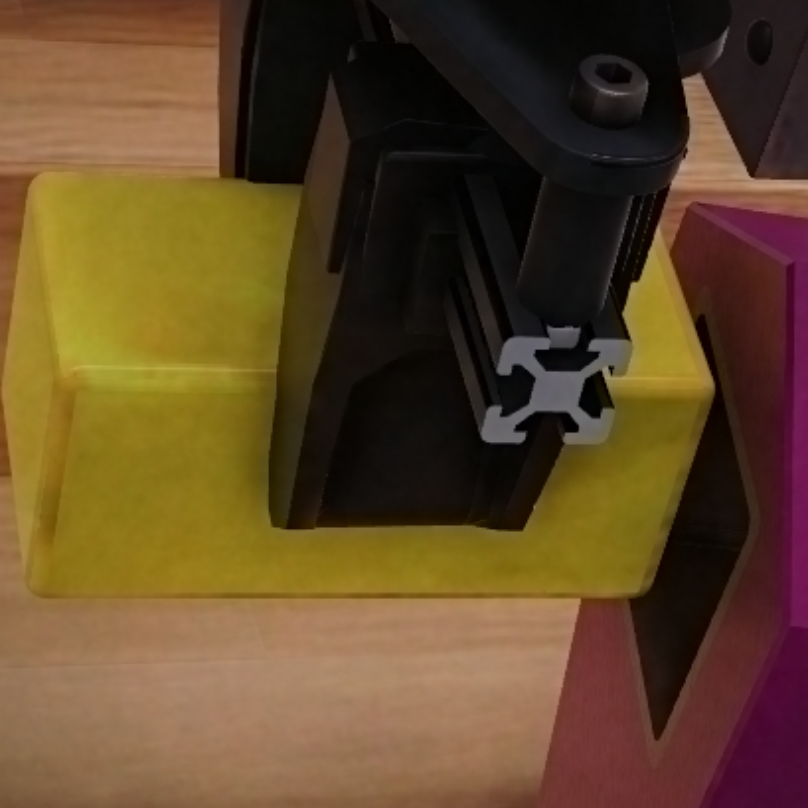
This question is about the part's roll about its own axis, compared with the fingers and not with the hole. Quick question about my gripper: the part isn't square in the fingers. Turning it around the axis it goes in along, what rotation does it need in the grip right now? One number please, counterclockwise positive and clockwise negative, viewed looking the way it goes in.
2°

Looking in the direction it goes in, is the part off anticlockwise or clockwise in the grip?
clockwise

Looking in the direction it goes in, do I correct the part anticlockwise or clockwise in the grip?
anticlockwise

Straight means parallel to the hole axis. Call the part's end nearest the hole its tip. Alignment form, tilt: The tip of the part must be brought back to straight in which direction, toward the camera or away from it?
The tip must be brought back 2° toward the camera.

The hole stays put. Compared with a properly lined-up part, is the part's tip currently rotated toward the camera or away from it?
The tip is rotated 2° away from the camera.

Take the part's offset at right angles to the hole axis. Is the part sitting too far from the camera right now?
Yes

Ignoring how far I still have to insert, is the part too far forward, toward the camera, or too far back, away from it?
It's too far back.

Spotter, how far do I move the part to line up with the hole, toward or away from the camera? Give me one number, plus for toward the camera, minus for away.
+2.1 mm

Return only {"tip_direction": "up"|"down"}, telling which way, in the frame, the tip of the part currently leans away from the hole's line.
{"tip_direction": "up"}

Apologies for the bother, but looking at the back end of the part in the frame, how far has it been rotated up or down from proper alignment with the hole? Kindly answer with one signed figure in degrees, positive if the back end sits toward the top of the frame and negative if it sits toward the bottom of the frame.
-6°

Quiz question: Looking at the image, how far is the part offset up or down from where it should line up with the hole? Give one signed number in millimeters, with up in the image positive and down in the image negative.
+12.2 mm
